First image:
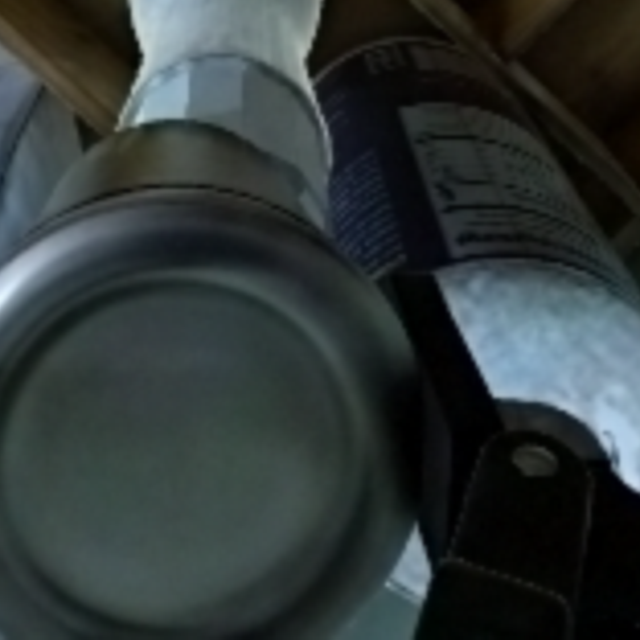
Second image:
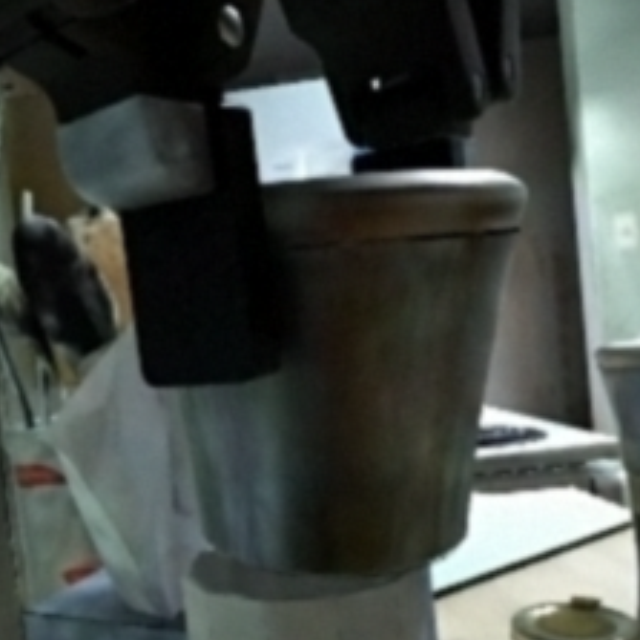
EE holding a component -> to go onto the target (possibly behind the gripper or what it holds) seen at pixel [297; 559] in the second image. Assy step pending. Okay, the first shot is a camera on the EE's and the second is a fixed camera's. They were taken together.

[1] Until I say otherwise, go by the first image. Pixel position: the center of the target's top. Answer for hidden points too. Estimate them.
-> (219, 248)
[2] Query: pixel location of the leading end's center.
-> (174, 249)
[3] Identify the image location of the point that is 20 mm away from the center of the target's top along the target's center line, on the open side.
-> (218, 313)
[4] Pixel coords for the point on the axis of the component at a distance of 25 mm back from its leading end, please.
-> (174, 318)
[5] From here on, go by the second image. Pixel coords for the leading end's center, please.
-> (328, 524)
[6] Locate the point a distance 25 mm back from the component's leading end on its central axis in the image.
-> (324, 394)
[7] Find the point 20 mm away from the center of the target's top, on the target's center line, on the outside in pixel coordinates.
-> (285, 452)
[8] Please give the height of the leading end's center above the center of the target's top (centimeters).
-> 0.46
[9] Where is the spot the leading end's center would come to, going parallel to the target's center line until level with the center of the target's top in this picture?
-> (330, 548)
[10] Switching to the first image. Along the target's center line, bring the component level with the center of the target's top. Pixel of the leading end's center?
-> (175, 236)
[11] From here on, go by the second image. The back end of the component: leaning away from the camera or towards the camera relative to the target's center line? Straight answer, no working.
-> Towards
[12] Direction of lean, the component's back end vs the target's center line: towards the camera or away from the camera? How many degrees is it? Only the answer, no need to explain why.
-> 6° towards
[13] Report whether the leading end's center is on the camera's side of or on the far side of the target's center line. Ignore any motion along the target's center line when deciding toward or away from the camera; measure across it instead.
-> Far side
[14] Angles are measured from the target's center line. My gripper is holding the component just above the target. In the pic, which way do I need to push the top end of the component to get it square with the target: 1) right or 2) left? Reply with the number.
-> 2
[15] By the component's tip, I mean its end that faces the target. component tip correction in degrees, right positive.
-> 4
